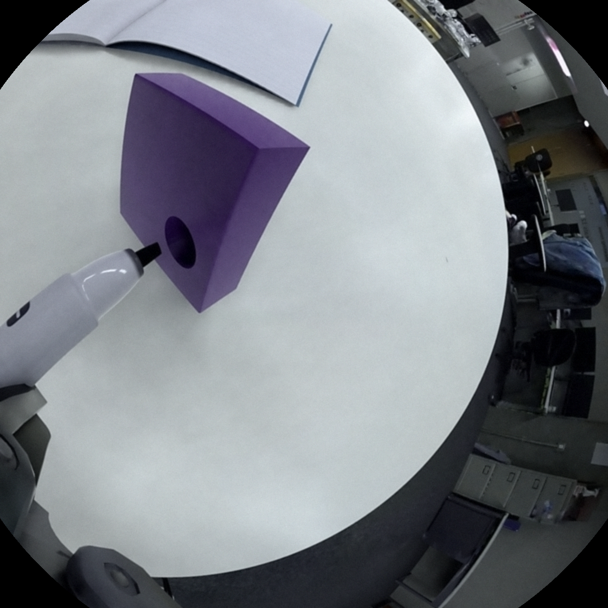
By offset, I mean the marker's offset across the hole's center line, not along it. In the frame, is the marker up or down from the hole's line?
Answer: It's up from the line in the frame.

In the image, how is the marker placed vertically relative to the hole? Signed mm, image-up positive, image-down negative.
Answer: +1 mm

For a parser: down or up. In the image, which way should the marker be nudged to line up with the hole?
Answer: down

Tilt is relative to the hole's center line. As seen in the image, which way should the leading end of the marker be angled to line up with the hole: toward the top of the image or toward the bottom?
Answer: bottom

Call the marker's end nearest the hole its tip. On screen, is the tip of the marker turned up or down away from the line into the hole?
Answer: up

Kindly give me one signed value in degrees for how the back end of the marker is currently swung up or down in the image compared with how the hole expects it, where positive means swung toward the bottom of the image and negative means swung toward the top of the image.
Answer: +5.1°

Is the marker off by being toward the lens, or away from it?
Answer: Away from the lens, 2 mm.

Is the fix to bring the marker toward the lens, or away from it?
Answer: Toward the lens, 2 mm.

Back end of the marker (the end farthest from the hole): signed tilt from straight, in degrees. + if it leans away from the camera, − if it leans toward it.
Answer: 3.3°
